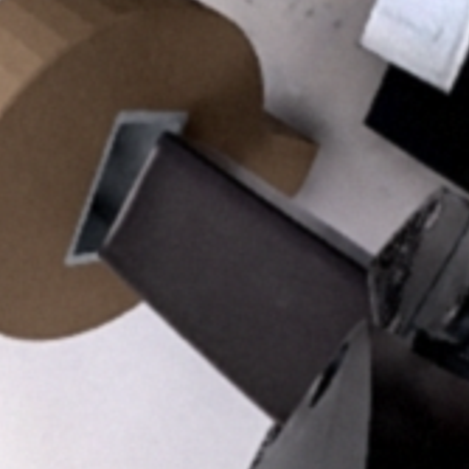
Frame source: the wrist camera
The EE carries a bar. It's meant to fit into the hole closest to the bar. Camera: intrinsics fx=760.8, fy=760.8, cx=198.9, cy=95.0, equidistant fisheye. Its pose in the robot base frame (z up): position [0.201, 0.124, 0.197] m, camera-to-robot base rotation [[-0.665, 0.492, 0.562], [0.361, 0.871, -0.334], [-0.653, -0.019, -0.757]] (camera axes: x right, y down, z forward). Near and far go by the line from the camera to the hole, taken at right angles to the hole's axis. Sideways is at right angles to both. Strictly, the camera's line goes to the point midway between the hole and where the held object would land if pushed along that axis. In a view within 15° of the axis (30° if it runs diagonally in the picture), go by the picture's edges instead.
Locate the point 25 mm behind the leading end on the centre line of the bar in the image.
(210, 245)
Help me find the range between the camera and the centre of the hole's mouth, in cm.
21.3 cm
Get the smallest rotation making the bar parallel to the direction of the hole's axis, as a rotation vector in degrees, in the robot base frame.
[-5, -3, -4]
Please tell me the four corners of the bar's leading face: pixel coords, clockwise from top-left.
(161, 127), (212, 145), (148, 264), (94, 255)
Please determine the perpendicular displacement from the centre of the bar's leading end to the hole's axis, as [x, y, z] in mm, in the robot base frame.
[-1.5, -1.0, 8.6]
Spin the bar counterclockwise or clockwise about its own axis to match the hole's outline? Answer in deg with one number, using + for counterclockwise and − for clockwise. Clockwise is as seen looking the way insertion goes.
13
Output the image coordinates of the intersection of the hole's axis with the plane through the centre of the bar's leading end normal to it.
(135, 196)
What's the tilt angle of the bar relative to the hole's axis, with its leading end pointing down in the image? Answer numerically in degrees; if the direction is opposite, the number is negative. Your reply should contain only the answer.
0
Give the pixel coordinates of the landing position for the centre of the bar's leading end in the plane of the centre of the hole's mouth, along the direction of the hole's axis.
(146, 192)
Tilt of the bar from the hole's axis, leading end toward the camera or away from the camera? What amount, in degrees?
7° away
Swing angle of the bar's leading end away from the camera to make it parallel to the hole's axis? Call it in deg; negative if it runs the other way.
-7
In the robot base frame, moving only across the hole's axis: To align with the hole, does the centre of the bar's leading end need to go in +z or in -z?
+z
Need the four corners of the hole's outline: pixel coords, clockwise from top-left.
(120, 122), (181, 122), (132, 246), (71, 256)
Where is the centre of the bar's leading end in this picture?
(154, 199)
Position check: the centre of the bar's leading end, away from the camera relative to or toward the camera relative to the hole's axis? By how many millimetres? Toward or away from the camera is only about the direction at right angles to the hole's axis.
8 mm away
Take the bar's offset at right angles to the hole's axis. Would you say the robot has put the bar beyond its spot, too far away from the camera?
Yes
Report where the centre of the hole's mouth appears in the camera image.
(126, 189)
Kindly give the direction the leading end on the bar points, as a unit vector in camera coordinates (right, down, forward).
[-0.62, -0.39, 0.68]
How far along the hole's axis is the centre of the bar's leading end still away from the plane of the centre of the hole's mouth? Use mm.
4 mm
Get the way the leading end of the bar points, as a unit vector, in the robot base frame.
[0.61, -0.79, -0.10]
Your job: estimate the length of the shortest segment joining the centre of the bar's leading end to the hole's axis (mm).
9
